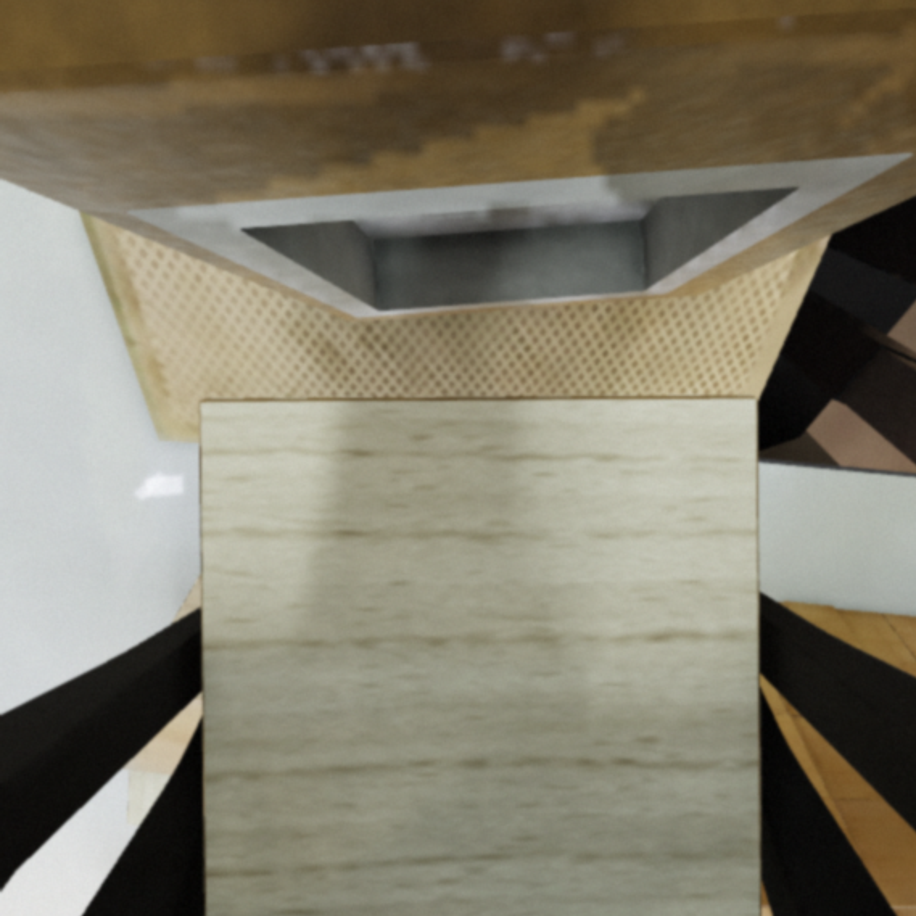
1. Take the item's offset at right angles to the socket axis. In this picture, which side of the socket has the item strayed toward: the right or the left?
It has strayed toward the left.

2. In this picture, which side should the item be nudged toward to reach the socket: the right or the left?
It should be nudged toward the right.

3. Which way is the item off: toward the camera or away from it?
Toward the camera, 6 mm.

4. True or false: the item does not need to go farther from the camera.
False

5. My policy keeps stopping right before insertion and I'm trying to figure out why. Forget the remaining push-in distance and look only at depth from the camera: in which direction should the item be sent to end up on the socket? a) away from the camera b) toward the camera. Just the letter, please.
a

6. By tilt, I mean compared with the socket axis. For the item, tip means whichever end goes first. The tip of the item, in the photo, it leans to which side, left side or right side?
right

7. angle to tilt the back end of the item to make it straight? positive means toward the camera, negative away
-6.3°

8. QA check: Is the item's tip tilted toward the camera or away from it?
The tip is tilted 6.3° away from the camera.
